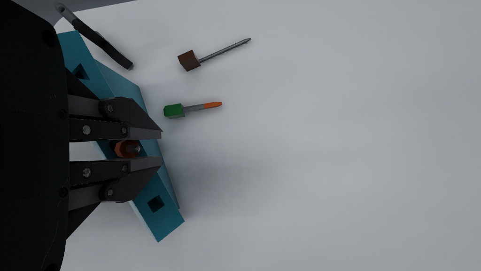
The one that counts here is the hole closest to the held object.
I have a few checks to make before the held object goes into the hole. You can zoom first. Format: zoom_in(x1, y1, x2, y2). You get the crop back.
zoom_in(80, 100, 180, 200)
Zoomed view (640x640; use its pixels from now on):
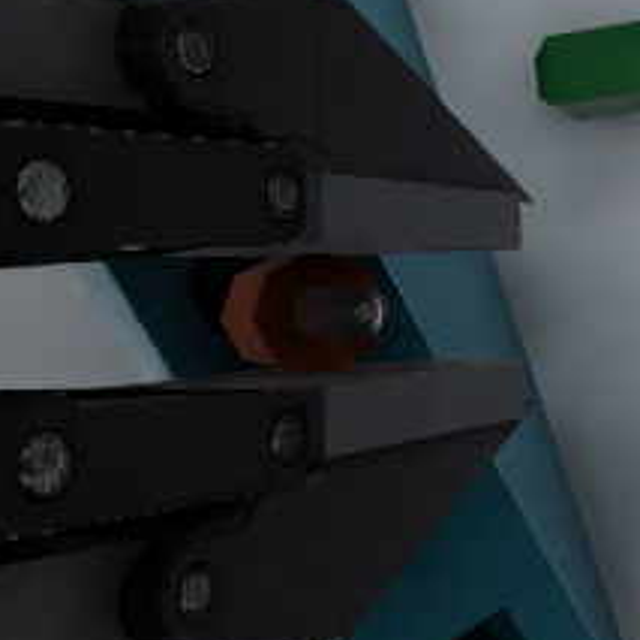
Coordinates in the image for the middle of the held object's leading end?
(284, 312)
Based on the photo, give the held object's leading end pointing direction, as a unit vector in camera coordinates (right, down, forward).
[-0.61, 0.05, 0.79]
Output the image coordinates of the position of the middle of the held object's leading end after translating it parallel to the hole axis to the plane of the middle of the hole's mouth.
(282, 312)
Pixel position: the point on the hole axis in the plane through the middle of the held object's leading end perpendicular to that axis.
(264, 278)
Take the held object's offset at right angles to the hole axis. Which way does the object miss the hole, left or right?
right
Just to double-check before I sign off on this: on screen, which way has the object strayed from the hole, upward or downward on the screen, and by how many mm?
Downward, 4 mm
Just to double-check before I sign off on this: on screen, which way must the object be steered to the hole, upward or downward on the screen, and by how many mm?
Upward, 4 mm
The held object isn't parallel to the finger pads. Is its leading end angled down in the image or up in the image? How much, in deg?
0°
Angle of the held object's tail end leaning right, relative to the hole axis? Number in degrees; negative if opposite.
0
